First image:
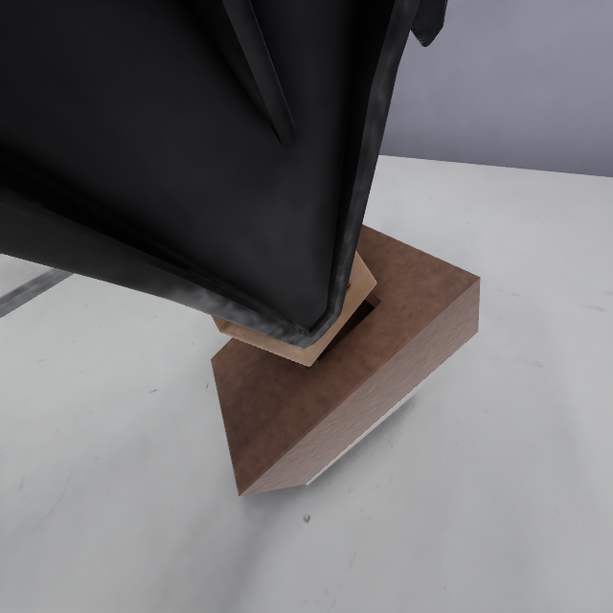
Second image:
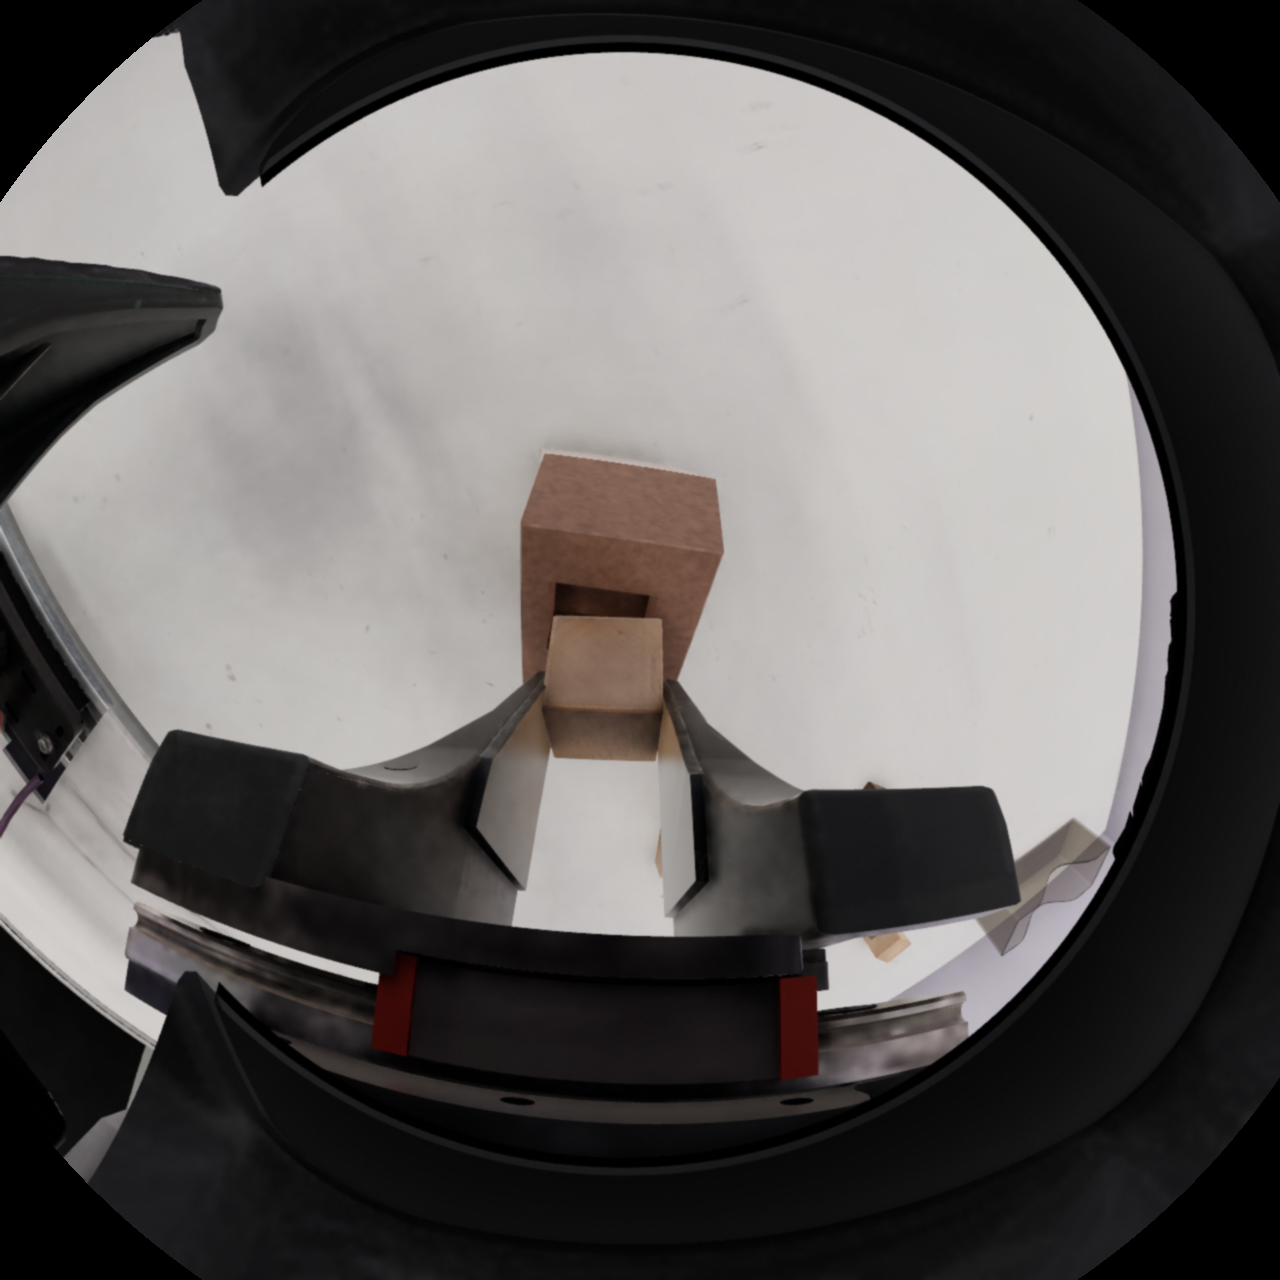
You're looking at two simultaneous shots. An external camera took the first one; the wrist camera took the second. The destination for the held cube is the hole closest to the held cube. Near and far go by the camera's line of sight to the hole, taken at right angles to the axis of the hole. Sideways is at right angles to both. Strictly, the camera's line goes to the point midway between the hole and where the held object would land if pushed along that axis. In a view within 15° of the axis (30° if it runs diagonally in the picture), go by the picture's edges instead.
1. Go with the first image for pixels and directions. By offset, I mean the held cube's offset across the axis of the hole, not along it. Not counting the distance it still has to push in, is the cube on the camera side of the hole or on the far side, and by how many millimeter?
On the camera side, 3.8 mm.

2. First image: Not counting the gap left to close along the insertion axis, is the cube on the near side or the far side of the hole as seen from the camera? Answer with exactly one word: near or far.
near

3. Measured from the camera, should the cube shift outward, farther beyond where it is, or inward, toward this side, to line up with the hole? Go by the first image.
Outward

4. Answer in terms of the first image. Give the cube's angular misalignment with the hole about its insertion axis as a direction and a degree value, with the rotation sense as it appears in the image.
anticlockwise 7 deg

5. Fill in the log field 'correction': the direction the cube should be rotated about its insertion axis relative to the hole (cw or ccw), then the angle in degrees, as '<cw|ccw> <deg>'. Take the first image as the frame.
cw 7

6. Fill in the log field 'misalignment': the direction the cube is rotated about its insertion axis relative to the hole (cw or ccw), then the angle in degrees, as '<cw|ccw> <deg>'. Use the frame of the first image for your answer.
ccw 7

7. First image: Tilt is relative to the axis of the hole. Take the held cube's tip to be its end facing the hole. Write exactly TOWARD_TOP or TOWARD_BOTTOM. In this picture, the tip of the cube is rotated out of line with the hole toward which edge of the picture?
TOWARD_TOP

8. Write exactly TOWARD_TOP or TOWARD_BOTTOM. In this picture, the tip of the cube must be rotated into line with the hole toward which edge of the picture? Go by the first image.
TOWARD_BOTTOM
